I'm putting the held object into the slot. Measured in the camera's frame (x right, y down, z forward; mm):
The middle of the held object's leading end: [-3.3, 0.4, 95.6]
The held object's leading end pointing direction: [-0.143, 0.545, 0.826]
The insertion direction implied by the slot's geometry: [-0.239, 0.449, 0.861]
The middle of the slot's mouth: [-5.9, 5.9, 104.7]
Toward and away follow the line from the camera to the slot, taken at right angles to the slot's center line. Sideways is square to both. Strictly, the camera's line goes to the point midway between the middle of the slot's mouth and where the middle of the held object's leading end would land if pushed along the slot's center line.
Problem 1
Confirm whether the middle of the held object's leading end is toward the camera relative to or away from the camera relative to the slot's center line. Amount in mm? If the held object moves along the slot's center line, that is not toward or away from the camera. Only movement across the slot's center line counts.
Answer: away, 0.7 mm

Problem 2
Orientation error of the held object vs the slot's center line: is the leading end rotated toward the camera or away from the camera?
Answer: toward

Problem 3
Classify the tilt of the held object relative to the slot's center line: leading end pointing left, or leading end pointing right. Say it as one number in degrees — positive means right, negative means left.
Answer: 7
